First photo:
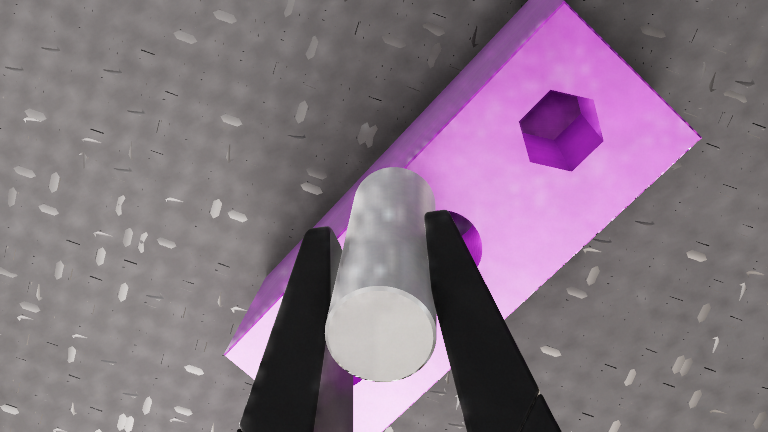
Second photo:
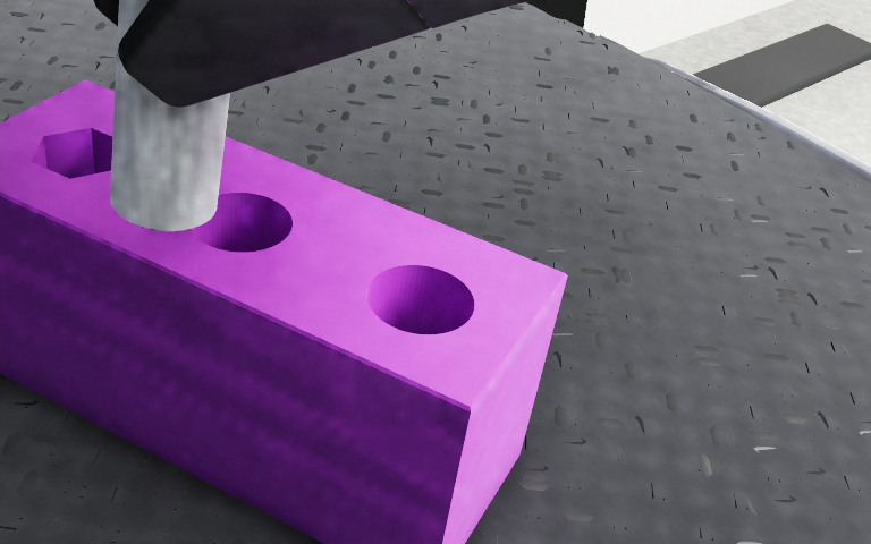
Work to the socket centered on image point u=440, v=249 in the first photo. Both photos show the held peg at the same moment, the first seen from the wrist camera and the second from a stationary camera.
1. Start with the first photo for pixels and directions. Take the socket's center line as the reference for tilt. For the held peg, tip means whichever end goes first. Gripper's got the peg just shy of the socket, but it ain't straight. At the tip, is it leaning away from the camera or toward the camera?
Toward

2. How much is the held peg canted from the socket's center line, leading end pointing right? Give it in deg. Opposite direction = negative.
-1

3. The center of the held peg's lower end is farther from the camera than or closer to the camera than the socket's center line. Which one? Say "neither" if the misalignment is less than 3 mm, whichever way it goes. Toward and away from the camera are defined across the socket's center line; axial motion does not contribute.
closer

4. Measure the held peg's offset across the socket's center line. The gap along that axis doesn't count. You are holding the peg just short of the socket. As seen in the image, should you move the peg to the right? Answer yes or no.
Yes

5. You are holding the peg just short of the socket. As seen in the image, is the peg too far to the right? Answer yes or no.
No

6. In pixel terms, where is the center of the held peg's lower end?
(394, 204)

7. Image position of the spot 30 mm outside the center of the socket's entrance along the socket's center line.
(440, 307)

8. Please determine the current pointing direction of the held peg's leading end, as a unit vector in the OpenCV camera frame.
[0.05, -0.40, 0.92]

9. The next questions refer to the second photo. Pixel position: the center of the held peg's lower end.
(164, 203)

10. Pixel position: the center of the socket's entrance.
(241, 221)

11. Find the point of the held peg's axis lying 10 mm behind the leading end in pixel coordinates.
(168, 148)

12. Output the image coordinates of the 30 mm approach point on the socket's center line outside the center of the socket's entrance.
(244, 62)

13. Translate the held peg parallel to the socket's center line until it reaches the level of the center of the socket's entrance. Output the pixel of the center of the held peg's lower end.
(166, 258)

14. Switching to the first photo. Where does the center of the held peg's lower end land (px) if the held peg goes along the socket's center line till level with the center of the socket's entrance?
(397, 189)

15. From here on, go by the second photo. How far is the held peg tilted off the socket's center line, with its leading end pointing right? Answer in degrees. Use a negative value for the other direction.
-5
